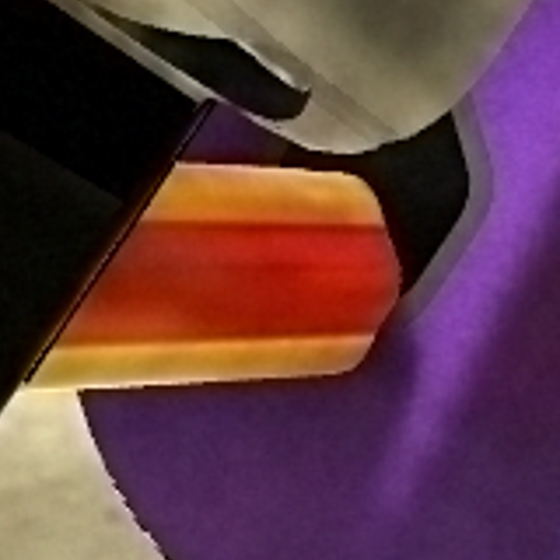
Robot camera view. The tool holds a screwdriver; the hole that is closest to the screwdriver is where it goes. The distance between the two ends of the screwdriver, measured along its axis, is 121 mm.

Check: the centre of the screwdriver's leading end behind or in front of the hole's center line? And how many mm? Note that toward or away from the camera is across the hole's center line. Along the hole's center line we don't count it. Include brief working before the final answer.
Leading end at [332, 270], hole at [369, 183]
Gap along the axis ≈ 3.5 mm
Pushed straight in, it lands at [372, 277]
Its miss has a component of 22.2 px toward the viewer
Scale that way ≈ 13.29 px/mm
Offset = 22.2 / 13.29 = 1.7 mm
=> in front, 1.7 mm
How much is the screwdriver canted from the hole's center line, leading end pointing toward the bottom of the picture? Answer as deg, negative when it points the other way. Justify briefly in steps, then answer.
Leading end at [332, 270]
10 mm back along its center line: [201, 271]
If it were straight, that would be at [208, 248]
The difference has a component of 24.0 px toward the bottom of the picture
At about 19.15 px/mm, that's 24.0 / 19.15 = 1.3 mm
Its tail end leans asin(1.3 / 10) = 7° that way, so its leading end points toward the top of the picture
=> -7
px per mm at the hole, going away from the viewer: 13.2
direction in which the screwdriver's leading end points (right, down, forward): [0.68, -0.05, 0.73]
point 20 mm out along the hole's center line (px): [116, 124]
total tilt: 7°
